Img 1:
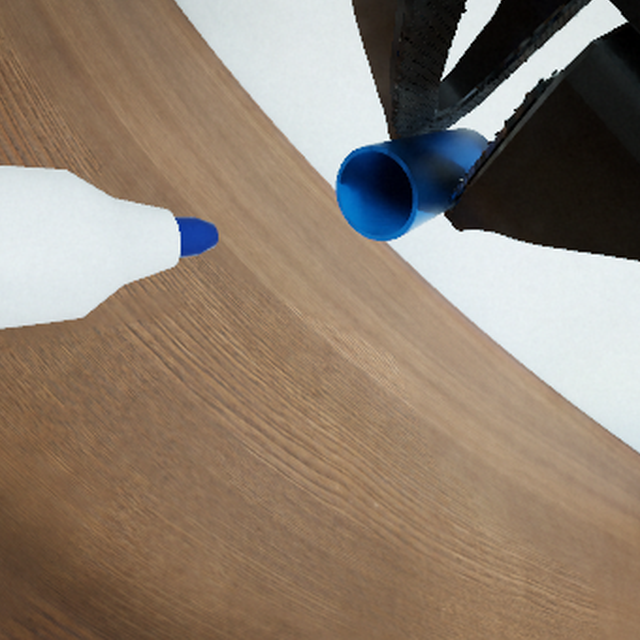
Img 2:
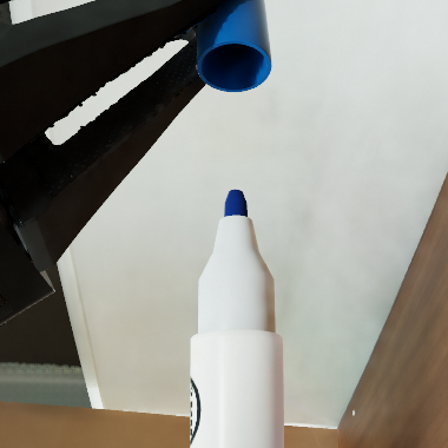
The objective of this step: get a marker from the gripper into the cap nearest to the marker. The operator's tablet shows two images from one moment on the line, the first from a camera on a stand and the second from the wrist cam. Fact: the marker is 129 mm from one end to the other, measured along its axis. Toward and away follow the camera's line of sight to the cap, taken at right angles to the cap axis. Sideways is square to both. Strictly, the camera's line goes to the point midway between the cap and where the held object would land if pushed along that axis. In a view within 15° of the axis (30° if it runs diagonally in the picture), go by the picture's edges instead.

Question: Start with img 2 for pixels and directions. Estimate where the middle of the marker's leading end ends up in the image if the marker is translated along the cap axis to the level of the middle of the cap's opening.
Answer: (232, 73)

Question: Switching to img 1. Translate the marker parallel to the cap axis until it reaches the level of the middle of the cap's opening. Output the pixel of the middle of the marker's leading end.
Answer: (369, 184)

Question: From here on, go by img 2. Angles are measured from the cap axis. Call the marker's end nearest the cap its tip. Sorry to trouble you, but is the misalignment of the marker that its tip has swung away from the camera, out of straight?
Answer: No

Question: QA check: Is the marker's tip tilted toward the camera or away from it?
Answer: The tip is tilted 11° toward the camera.

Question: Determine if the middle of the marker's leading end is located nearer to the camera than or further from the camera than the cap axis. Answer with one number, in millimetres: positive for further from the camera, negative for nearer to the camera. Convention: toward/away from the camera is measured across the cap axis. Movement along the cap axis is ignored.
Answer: 2

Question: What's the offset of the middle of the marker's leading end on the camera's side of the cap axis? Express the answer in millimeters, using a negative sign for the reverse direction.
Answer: -2

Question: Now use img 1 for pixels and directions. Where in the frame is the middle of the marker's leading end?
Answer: (216, 234)

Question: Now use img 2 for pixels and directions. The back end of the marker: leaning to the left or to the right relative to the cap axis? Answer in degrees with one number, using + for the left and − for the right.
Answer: 1

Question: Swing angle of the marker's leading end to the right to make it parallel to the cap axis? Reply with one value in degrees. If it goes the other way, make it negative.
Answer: -1

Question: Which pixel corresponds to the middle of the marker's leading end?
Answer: (235, 189)

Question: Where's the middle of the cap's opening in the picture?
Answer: (234, 67)

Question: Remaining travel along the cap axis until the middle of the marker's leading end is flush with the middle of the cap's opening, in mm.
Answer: 32 mm

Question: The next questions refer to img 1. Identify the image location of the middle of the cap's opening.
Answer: (374, 194)

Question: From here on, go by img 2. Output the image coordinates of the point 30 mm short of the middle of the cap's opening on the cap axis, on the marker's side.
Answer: (237, 174)

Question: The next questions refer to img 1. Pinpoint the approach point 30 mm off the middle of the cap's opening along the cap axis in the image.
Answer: (236, 243)

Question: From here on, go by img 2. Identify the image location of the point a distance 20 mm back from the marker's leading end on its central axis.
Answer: (236, 294)

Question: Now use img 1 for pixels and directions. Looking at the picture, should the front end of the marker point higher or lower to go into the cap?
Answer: higher

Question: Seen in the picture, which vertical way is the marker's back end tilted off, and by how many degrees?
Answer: Up, 10°
